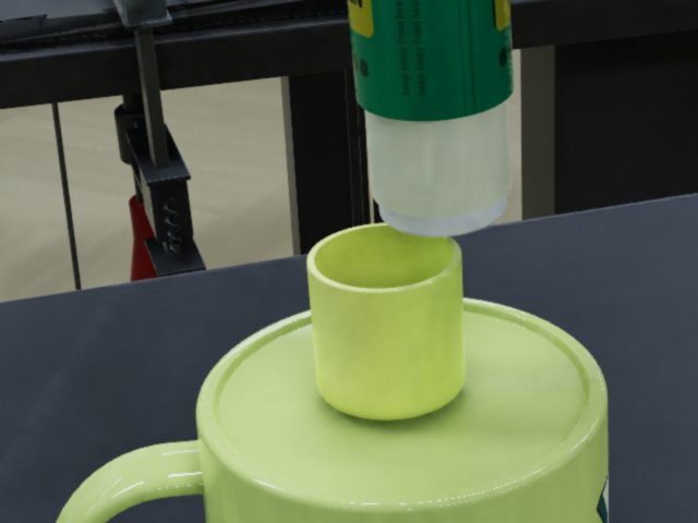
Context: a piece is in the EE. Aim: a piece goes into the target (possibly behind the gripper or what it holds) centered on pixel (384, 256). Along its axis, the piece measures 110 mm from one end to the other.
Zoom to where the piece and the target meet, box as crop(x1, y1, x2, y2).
crop(250, 0, 650, 400)
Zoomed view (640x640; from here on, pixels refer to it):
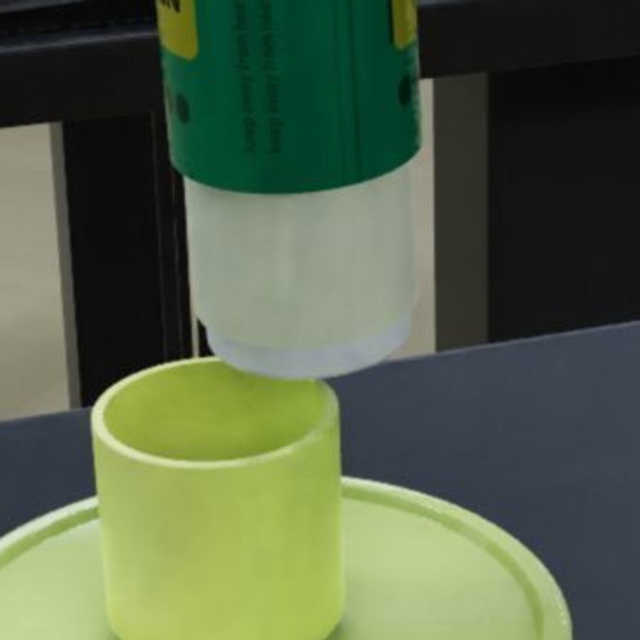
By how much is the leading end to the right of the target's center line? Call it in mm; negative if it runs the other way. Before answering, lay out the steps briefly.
Leading end at [309, 337], target at [214, 410]
Gap along the axis ≈ 9.4 mm
Pushed straight in, it lands at [312, 406]
Its miss has a component of 97.5 px to the right
Scale that way ≈ 8.11 px/mm
Offset = 97.5 / 8.11 = 12.0 mm
Final answer: 12.0
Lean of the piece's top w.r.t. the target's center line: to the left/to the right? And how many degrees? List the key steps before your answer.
Leading end at [309, 337]
30 mm back along its center line: [293, 106]
If it were straight, that would be at [299, 106]
The difference has a component of 6.7 px to the left
At about 8.55 px/mm, that's 6.7 / 8.55 = 0.8 mm
Its top leans asin(0.8 / 30) = 2° that way, so its leading end points to the right
Final answer: 2 degrees left
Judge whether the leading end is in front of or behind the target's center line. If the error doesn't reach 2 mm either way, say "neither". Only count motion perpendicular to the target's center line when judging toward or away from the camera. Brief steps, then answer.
Leading end at [309, 337], target at [214, 410]
Gap along the axis ≈ 9.4 mm
Pushed straight in, it lands at [312, 406]
Its miss has a component of 0.7 px toward the viewer
Scale that way ≈ 3.67 px/mm
Offset = 0.7 / 3.67 = 0.2 mm
Final answer: neither
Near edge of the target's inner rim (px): [215, 463]
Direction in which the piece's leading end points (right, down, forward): [0.09, 0.89, 0.45]
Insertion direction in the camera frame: [0.06, 0.89, 0.45]
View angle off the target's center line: 63 degrees
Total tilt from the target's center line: 2 degrees
